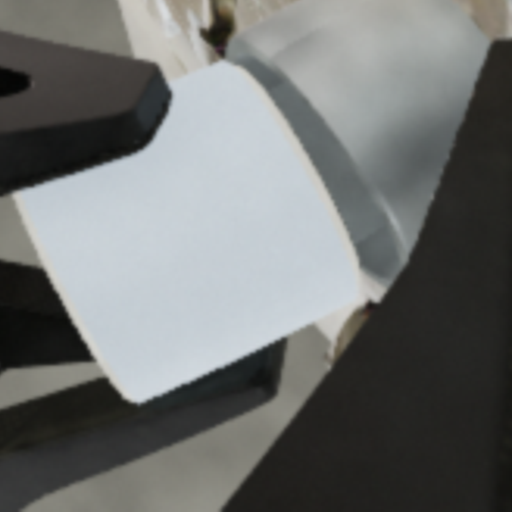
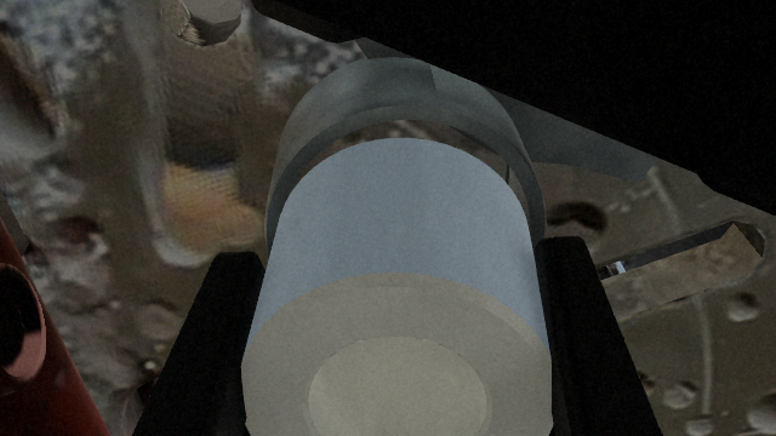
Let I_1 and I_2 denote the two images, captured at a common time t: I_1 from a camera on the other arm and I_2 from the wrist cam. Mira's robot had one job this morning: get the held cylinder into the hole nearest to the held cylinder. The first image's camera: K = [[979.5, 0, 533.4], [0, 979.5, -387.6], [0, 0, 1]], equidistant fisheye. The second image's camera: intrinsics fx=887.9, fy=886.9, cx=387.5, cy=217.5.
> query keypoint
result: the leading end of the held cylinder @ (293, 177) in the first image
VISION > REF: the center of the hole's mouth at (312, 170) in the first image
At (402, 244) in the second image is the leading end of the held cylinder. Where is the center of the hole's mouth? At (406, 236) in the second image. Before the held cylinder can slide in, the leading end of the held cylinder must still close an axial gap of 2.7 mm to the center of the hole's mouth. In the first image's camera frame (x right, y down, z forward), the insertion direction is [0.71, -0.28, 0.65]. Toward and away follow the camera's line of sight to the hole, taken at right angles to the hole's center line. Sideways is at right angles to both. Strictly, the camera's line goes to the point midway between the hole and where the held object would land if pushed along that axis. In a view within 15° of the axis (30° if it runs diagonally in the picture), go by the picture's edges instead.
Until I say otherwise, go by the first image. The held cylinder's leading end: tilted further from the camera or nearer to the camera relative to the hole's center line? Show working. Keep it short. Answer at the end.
If it were straight, the held cylinder would be seen about 78° from end-on
It's seen about 80° from end-on
Its rear end leans 80 - 78 = 2° further from the camera, so its leading end points nearer to the camera
Answer: Nearer
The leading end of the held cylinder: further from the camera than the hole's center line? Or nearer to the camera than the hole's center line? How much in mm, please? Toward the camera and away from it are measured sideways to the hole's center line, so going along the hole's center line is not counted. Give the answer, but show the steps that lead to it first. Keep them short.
The first image: leading end at (293, 177), hole at (312, 170)
The second image: leading end at (402, 244), hole at (406, 236)
Let g be the gap along the axis, d the offset away from the first image's camera, and s the offset downward in the first image
s ≈ -0.4 mm
In the first image it looks 2.6 mm out along the axis: 0.97 g + 0.23 d = 2.6
In the second image it looks 1.1 mm out along the axis: 0.48 g + 0.77 d - 0.42 s = 1.1
Solving: g = 2.8 mm, d = -0.5 mm
Answer: Nearer, 0.5 mm
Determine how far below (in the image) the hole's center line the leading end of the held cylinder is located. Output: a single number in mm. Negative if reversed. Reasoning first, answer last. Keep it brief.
Leading end at (293, 177), hole at (312, 170)
Gap along the axis ≈ 2.7 mm
Pushed straight in, it lands at (310, 167)
Its miss has a component of 3.2 px toward the top of the picture
Scale that way ≈ 7.86 px/mm
Offset = 3.2 / 7.86 = 0.4 mm
Answer: -0.4
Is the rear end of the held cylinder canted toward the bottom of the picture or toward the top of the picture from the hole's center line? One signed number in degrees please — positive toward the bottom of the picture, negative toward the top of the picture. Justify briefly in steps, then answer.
Leading end at (293, 177)
30 mm back along its center line: (77, 272)
If it were straight, that would be at (89, 293)
The difference has a component of 25.1 px toward the top of the picture
At about 8.49 px/mm, that's 25.1 / 8.49 = 3.0 mm
Its rear end leans asin(3.0 / 30) = 6° that way, so its leading end points toward the bottom of the picture
Answer: -6
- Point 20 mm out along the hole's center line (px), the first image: (179, 248)
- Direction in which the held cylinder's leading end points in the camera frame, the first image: [0.78, -0.22, 0.59]
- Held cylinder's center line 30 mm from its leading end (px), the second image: (397, 395)
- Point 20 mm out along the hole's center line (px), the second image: (414, 315)
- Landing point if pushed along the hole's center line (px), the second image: (402, 235)
